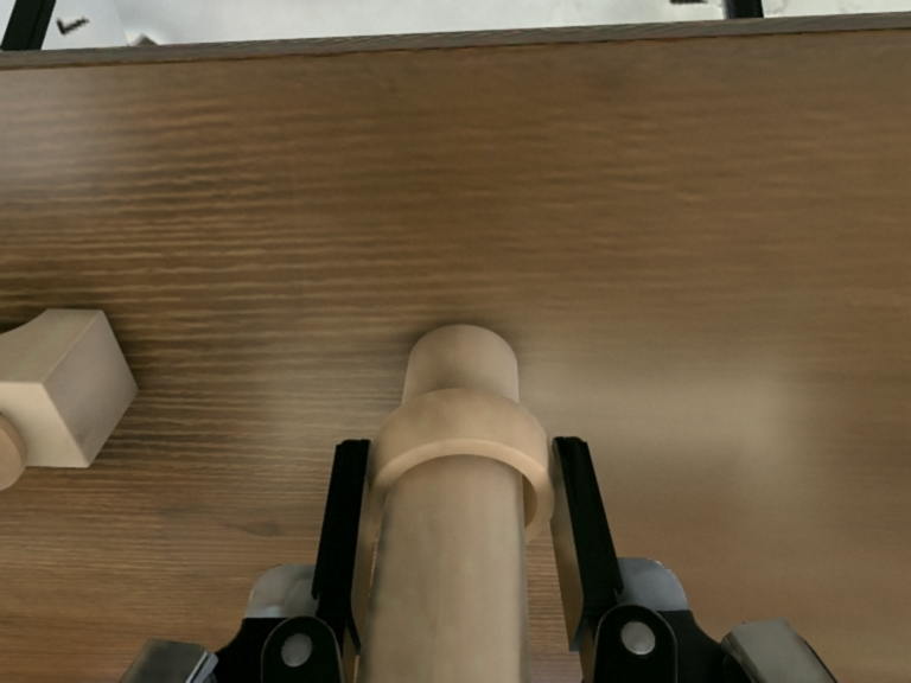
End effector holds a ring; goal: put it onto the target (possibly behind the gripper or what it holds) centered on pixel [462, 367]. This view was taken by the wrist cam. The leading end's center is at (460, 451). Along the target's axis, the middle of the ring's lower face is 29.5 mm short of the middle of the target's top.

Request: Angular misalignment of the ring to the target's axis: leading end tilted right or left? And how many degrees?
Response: Left, 4°

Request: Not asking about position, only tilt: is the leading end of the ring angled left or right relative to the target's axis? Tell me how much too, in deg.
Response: Left, 4°

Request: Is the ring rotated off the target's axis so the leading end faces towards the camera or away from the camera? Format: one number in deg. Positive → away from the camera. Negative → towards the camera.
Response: 2

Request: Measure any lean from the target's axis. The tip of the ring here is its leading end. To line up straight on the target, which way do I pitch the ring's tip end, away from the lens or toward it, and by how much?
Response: Toward the lens, 2°

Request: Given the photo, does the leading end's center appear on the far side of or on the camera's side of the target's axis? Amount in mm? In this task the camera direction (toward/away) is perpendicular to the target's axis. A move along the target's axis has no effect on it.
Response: 0 mm

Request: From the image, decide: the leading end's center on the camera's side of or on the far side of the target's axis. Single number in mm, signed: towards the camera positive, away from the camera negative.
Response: 0

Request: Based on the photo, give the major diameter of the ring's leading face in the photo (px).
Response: 175 px

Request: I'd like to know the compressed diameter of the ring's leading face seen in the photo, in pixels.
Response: 122 px

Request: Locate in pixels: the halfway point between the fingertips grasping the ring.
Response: (460, 458)

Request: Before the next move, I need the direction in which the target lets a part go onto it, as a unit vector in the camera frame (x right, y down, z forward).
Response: [0.05, -0.62, 0.78]

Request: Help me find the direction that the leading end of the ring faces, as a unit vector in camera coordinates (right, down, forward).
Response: [-0.02, -0.60, 0.80]

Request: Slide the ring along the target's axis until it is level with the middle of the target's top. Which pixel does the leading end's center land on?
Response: (464, 368)
